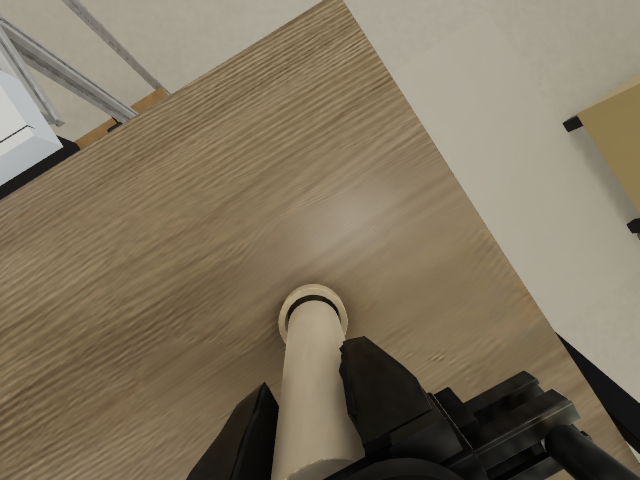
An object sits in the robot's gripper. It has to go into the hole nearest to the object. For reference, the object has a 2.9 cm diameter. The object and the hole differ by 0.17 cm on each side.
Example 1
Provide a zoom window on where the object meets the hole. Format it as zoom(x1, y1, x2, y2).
zoom(190, 200, 470, 480)
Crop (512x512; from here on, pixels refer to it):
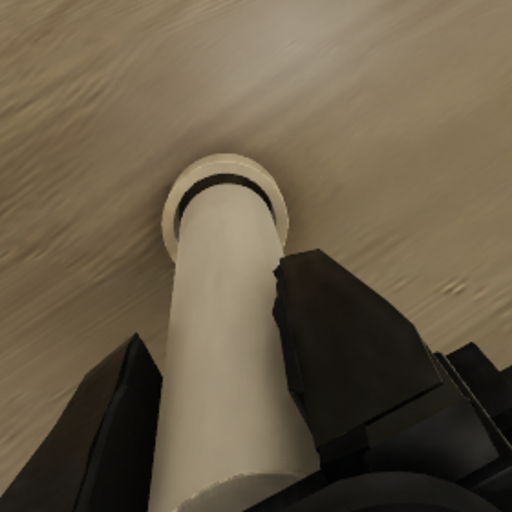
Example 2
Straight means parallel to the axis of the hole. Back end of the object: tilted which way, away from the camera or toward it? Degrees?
Away from the camera, 7°
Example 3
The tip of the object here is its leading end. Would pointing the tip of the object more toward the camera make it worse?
Yes
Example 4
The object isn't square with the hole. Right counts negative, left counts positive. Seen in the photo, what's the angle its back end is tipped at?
-2°
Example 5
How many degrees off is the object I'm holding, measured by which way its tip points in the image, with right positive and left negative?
-2°
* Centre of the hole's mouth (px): (225, 224)
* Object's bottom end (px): (226, 227)
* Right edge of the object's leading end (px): (272, 226)
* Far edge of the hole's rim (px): (225, 275)
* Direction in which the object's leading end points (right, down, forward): [-0.07, -0.13, 0.99]
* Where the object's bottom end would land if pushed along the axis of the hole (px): (226, 224)
